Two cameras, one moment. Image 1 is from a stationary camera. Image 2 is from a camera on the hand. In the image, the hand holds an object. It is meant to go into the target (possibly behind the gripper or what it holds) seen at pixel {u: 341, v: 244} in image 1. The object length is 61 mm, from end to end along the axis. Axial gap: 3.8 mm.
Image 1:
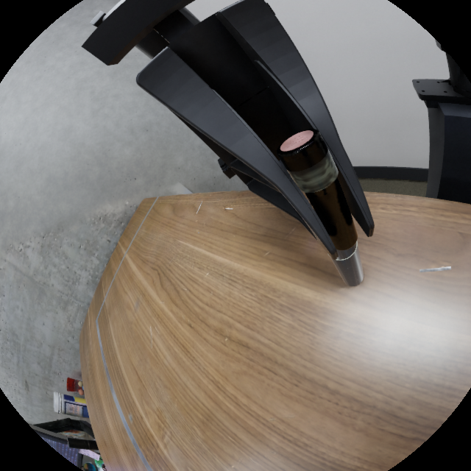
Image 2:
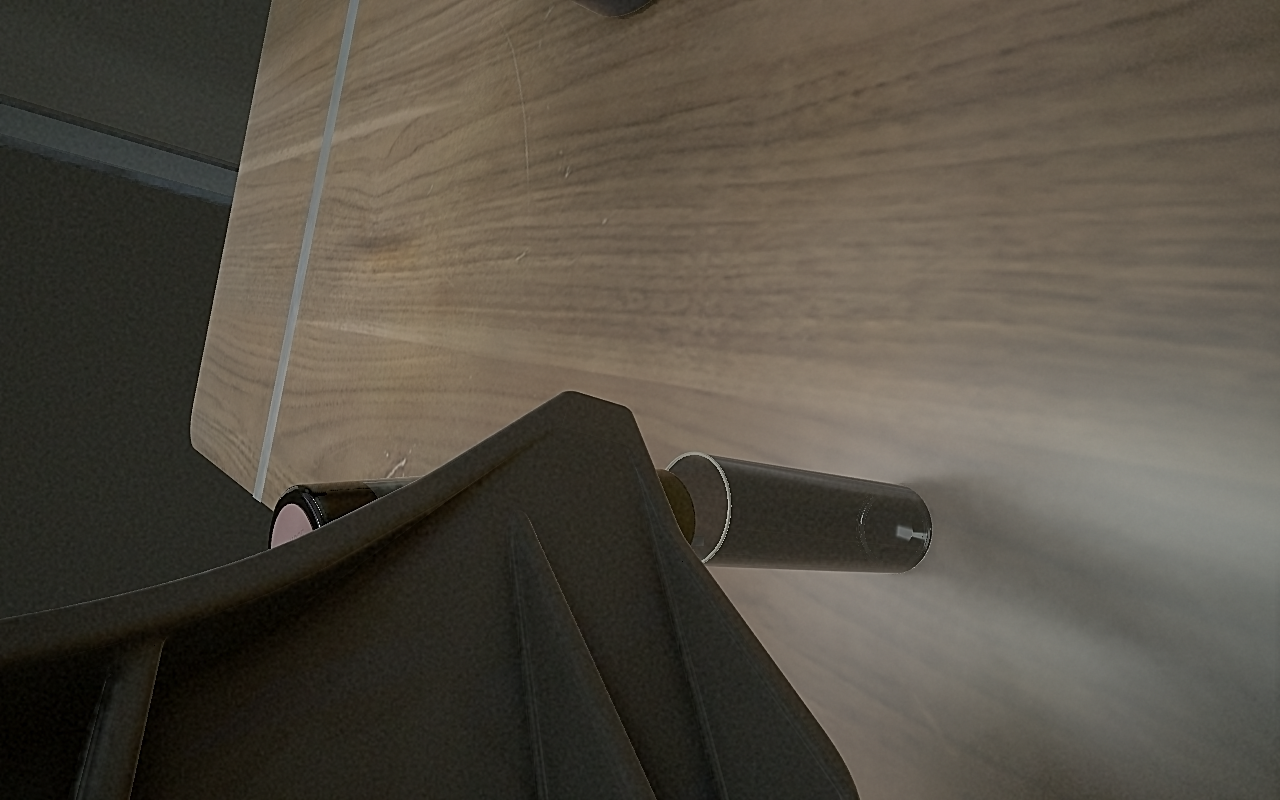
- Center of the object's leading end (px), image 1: (344,238)
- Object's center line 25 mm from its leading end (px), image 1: (330,206)
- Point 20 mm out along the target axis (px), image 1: (333,226)
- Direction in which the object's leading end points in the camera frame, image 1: [0.61, 0.61, 0.51]
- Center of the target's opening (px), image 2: (689,508)
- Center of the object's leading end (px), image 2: (662,516)
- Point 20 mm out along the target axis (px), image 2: (591,499)
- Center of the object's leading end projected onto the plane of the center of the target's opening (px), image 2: (679,518)
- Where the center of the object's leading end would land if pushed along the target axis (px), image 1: (345,241)
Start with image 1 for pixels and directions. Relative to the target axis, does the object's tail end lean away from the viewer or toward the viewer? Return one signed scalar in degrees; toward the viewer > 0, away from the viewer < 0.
-10
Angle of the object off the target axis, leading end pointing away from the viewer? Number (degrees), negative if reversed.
-10
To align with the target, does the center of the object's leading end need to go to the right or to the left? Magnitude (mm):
3 mm left
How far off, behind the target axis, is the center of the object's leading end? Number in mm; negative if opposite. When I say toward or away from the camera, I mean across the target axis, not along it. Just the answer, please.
1
